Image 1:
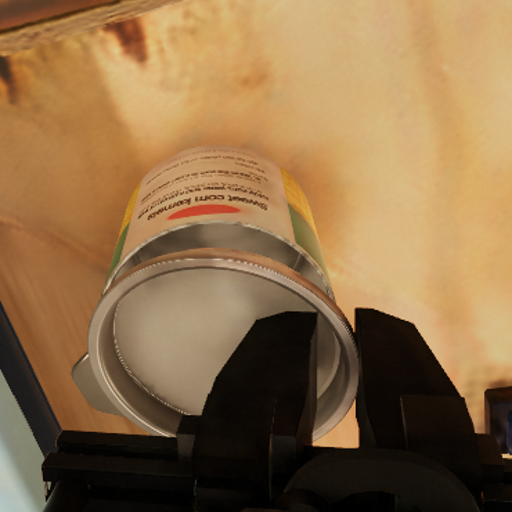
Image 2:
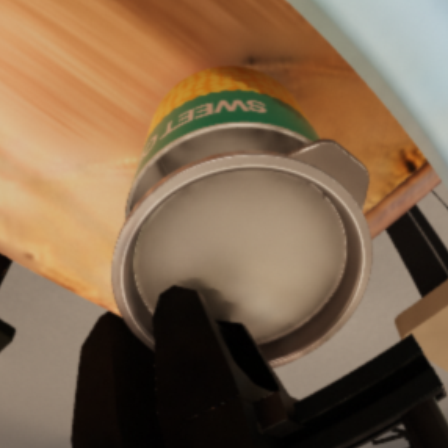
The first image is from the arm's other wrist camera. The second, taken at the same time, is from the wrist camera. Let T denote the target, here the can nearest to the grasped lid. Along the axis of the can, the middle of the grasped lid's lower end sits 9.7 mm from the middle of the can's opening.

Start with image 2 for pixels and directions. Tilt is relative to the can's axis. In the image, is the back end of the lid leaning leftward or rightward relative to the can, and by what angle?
Rightward, 3.6°

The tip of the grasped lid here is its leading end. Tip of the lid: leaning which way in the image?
Left

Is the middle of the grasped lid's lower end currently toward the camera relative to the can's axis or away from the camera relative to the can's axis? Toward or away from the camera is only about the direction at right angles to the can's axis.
away

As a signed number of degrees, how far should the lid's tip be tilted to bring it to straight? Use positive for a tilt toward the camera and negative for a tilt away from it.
+11.4°
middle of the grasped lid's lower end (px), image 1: (225, 339)
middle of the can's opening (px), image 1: (217, 327)
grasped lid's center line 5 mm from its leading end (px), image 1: (222, 355)
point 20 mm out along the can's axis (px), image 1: (217, 378)
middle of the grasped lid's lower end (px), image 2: (242, 265)
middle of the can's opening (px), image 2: (239, 229)
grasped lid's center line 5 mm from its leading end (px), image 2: (244, 277)
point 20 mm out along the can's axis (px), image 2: (246, 286)
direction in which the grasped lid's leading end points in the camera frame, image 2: [-0.06, -0.42, 0.91]
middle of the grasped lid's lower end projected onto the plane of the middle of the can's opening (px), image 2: (239, 240)
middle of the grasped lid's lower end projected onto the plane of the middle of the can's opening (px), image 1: (225, 317)
